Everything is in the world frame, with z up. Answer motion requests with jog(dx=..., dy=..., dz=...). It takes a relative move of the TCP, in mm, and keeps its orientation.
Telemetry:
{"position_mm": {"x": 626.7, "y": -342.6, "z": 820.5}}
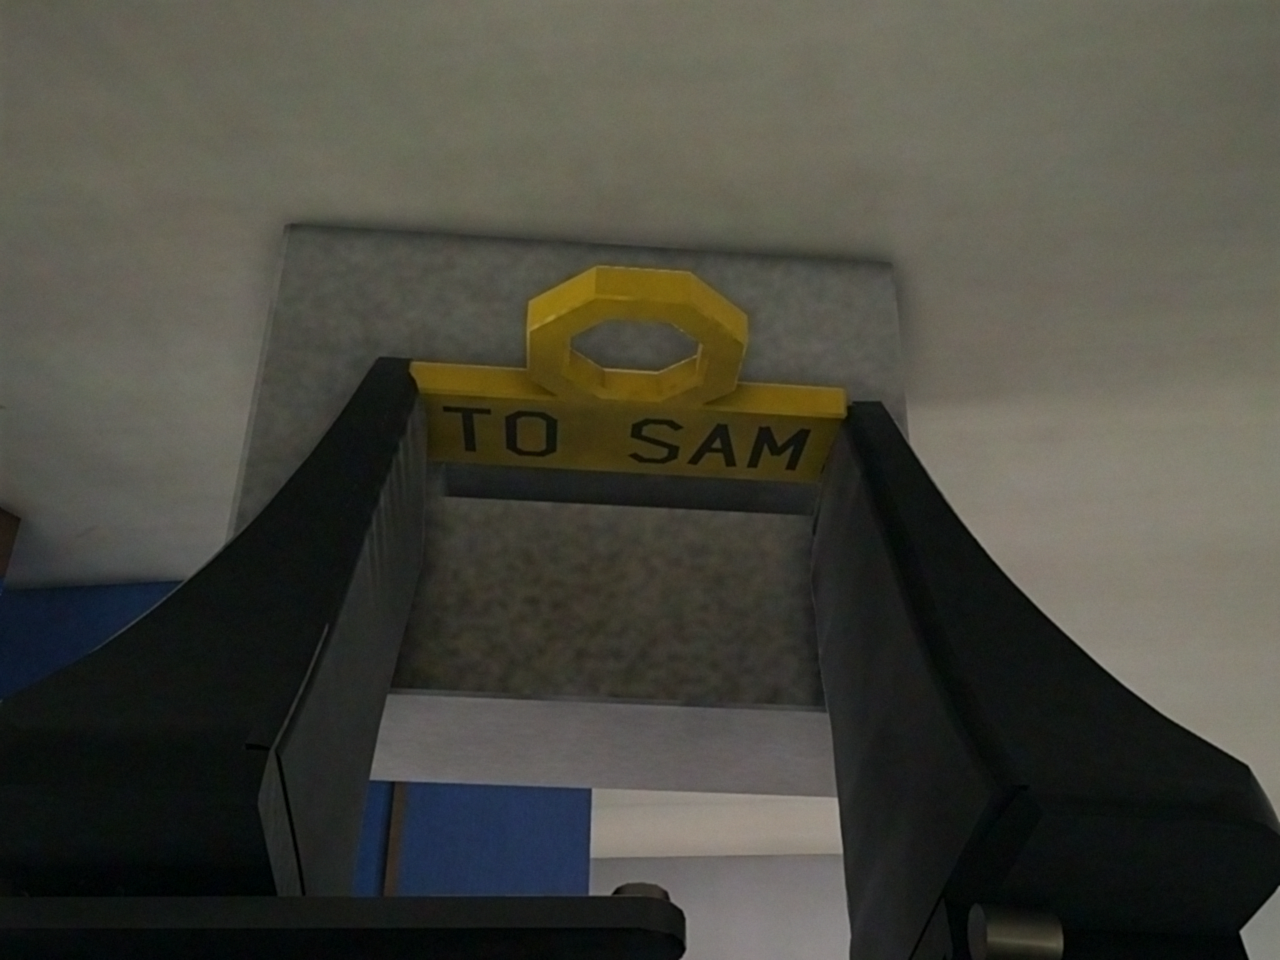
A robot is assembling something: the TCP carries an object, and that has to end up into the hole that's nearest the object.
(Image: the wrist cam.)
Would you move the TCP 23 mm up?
jog(dx=0.0, dy=0.0, dz=23.0)
